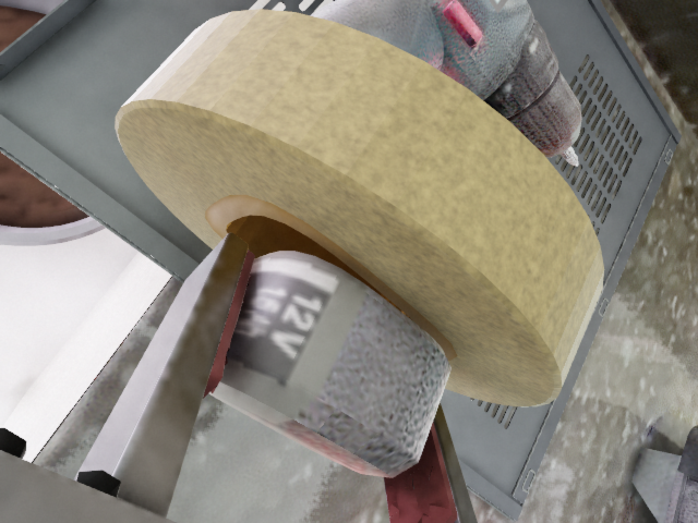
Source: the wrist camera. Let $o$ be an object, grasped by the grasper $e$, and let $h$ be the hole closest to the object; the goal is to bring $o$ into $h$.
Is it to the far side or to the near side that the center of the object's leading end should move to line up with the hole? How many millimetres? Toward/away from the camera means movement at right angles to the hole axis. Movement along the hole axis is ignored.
Far side, 3 mm
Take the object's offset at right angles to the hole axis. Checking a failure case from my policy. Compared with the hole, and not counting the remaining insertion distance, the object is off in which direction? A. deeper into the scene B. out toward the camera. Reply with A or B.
B
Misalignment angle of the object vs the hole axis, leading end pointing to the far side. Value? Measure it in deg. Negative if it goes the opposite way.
+6
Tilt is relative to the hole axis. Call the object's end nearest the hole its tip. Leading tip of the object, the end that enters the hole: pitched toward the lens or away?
Away
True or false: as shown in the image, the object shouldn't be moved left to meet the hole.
False
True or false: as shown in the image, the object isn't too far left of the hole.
True
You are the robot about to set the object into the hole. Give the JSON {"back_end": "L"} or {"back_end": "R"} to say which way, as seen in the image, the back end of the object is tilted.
{"back_end": "R"}
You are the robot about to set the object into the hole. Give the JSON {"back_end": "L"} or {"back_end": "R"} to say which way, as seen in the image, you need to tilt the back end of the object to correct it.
{"back_end": "L"}
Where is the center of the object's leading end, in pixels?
(341,314)
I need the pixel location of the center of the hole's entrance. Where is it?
(321,285)
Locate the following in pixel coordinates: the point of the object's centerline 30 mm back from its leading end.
(283,427)
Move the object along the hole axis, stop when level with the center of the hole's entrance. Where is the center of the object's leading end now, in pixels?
(349,300)
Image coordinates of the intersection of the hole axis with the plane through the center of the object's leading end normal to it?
(312,299)
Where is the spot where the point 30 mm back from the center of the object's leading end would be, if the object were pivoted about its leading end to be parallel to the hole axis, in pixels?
(274,422)
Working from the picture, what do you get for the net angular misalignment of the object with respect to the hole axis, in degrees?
7 degrees
